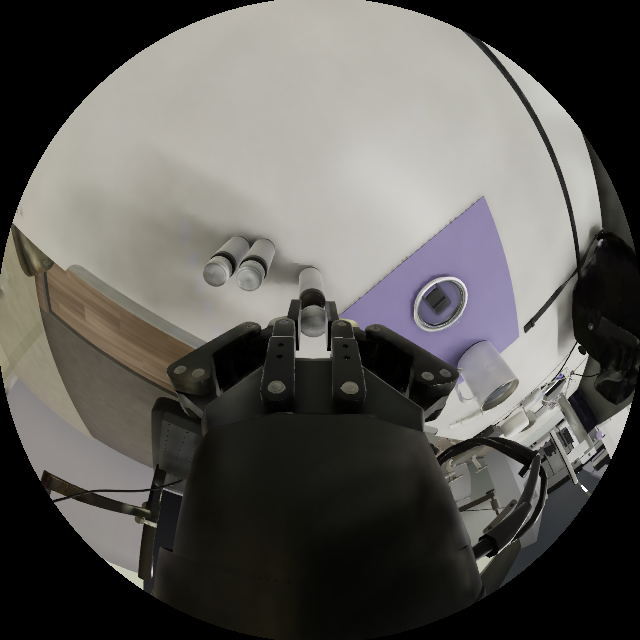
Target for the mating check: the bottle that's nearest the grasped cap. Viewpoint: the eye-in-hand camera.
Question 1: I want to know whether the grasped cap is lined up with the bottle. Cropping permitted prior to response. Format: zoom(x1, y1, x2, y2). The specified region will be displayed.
zoom(260, 250, 360, 350)
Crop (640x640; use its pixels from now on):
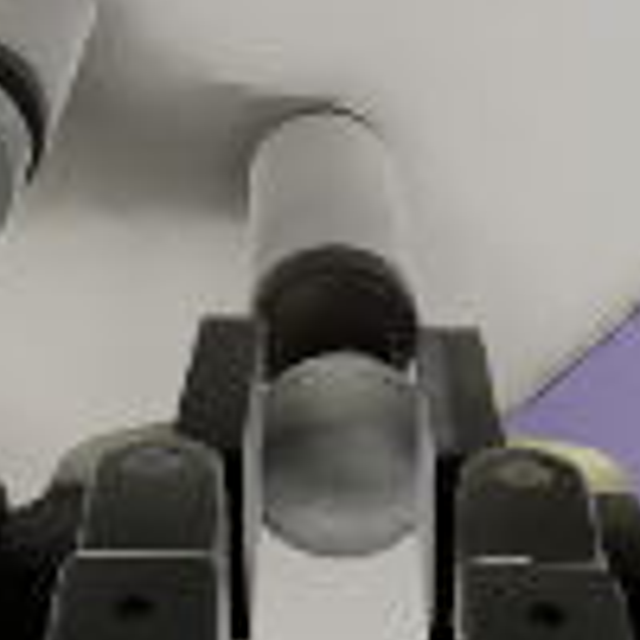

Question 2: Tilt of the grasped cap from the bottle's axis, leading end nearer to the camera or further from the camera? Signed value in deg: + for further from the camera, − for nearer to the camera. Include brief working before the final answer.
If it were straight, the grasped cap would be seen about 34° from end-on
It's seen about 37° from end-on
Its tail end leans 37 - 34 = 3° further from the camera, so its leading end points nearer to the camera
=> -3

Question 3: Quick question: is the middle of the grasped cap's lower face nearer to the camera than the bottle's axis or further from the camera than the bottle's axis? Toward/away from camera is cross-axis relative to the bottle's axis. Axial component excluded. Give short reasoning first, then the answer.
Leading end at [342, 425], bottle at [336, 376]
Gap along the axis ≈ 14.3 mm
Pushed straight on, it lands at [337, 363]
Its miss has a component of 12.4 px nearer to the camera
Scale that way ≈ 6.45 px/mm
Offset = 12.4 / 6.45 = 1.9 mm
=> nearer

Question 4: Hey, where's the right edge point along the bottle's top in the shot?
[398, 371]

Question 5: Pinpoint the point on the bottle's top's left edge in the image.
[275, 380]

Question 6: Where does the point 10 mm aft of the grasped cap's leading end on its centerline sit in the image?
[341, 476]

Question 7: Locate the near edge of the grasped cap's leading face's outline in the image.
[336, 352]

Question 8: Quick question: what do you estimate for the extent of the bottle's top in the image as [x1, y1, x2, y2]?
[275, 323, 397, 426]

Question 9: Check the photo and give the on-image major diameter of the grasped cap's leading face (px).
174 px

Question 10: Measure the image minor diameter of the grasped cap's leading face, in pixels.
139 px

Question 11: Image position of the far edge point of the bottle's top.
[340, 426]

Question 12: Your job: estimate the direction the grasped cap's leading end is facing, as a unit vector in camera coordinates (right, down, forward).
[-0.01, -0.61, 0.79]

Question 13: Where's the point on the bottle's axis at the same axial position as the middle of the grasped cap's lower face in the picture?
[341, 438]
